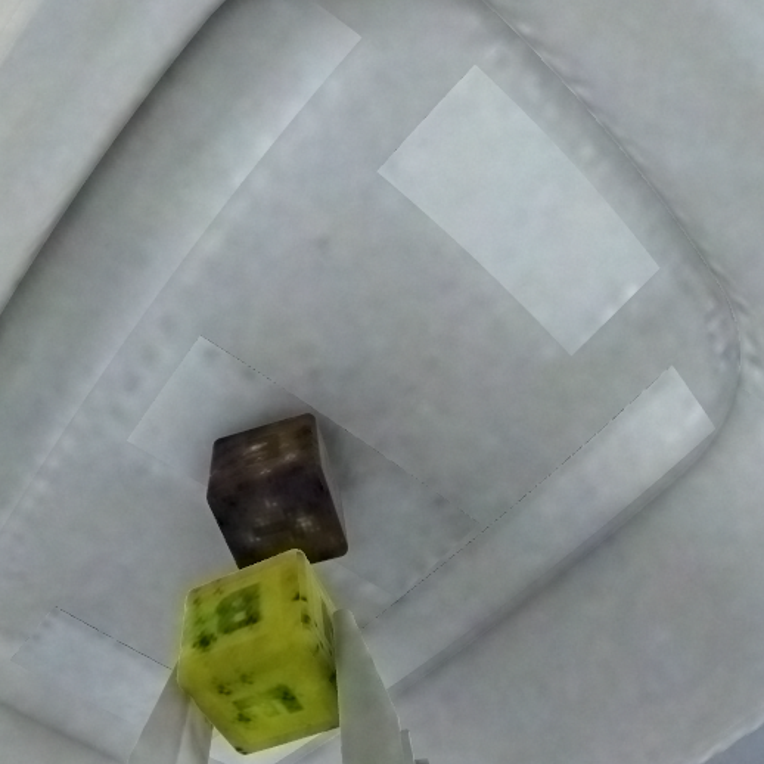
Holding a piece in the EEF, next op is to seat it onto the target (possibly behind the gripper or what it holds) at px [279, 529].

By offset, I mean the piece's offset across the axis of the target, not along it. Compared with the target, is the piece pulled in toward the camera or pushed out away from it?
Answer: Pushed out
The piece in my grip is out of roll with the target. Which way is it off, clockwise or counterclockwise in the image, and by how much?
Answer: Counterclockwise, by 8°.
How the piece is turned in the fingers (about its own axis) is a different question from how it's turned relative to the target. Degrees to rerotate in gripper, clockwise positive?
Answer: +11°
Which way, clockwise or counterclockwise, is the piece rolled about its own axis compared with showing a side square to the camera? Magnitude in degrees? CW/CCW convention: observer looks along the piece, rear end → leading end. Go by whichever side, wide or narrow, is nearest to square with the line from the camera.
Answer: Counterclockwise, 25 degrees
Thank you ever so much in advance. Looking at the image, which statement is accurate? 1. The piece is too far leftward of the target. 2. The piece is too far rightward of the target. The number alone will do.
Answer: 1
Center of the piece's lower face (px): (269, 608)
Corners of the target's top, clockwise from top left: (205, 499), (318, 468), (348, 557), (244, 583)
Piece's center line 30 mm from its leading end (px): (270, 686)
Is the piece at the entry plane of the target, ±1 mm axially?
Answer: No
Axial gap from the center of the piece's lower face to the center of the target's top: 24.3 mm
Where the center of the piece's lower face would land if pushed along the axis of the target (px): (269, 555)
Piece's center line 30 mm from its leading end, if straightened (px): (268, 688)
